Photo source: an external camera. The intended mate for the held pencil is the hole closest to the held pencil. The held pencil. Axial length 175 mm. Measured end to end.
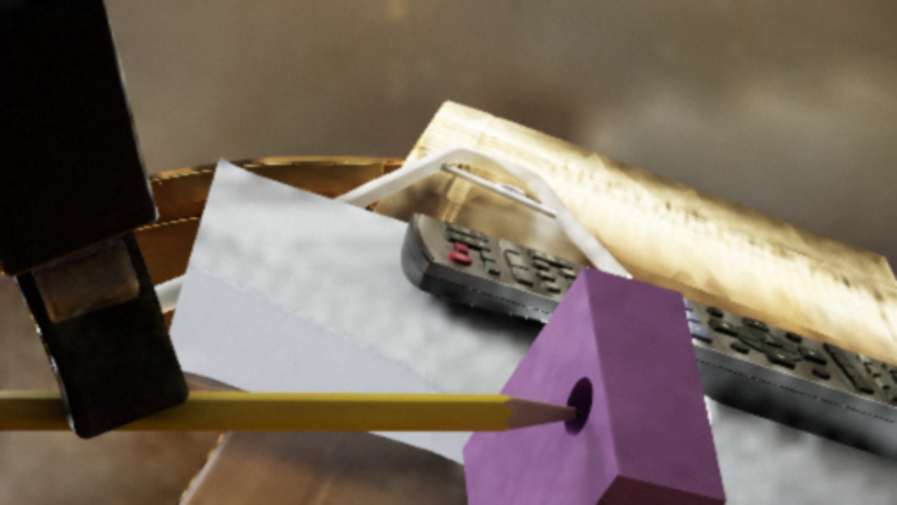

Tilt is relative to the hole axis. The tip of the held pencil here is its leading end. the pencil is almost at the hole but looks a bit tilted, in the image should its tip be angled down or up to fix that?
its tip should be angled down.

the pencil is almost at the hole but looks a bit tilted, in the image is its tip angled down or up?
its tip is angled up.

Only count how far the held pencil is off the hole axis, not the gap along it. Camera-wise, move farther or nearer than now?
Farther

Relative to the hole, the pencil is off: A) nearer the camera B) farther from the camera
A

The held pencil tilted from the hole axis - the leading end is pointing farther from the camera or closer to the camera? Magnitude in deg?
Closer, 1.5°

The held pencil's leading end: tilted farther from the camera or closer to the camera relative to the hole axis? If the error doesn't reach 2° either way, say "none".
none
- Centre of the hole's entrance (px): x=578, y=406
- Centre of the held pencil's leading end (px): x=581, y=413
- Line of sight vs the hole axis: 66.0°
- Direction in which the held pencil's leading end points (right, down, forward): [0.95, 0.02, 0.32]
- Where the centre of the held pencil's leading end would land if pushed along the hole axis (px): x=587, y=415
